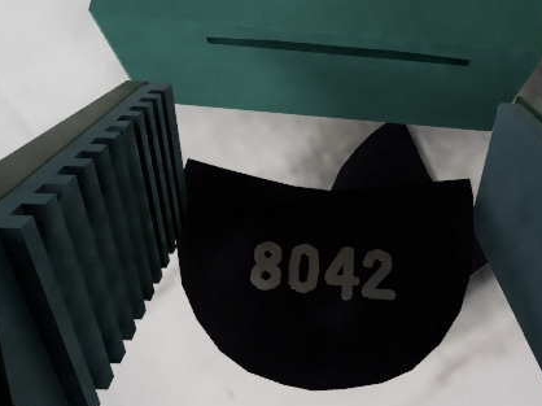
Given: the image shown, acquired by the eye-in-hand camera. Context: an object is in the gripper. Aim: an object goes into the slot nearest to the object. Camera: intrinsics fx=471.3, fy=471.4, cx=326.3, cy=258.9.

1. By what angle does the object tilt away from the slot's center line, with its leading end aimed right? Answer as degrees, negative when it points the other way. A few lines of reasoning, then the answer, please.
Leading end at [329, 167]
30 mm back along its center line: [315, 328]
If it were straight, that would be at [315, 328]
The difference has a component of 0.8 px right
At about 5.92 px/mm, that's 0.8 / 5.92 = 0.1 mm
Its back end leans asin(0.1 / 30) = 0° that way
Final answer: 0
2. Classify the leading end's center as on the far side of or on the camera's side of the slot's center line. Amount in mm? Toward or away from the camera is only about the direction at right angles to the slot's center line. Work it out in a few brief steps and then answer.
Leading end at [329, 167], slot at [338, 50]
Gap along the axis ≈ 27.3 mm
Pushed straight in, it lands at [340, 43]
Its miss has a component of 6.6 px towards the camera
Scale that way ≈ 3.43 px/mm
Offset = 6.6 / 3.43 = 1.9 mm
Final answer: Camera's side, 1.9 mm
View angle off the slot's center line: 51°
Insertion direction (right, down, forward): [0.08, -0.96, 0.26]
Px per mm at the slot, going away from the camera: 3.4
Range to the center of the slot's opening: 10.6 cm
